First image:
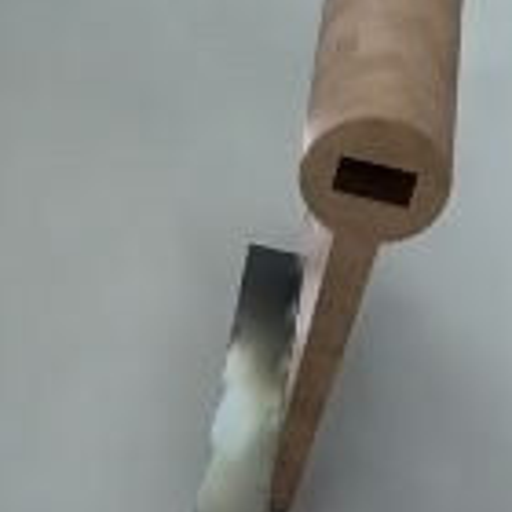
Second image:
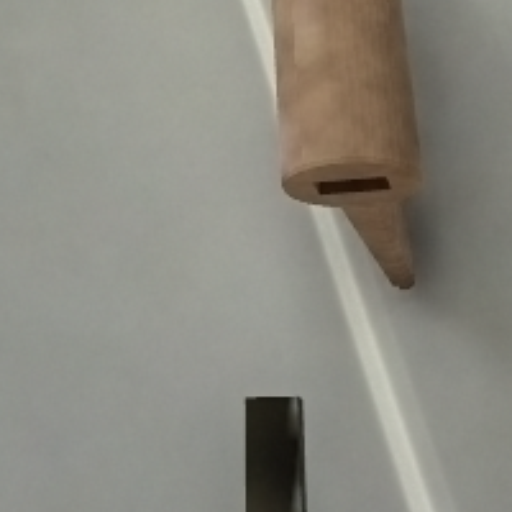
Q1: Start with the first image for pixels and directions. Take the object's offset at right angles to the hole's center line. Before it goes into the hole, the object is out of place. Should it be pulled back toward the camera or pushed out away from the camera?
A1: Pushed out
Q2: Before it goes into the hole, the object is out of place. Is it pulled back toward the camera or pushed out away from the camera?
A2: Pulled back
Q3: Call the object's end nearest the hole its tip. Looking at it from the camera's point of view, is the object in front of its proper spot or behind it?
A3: front
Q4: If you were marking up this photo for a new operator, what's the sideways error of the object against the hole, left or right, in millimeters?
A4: Left, 9.2 mm
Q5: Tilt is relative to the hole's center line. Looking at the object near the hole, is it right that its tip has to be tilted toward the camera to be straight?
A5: Yes
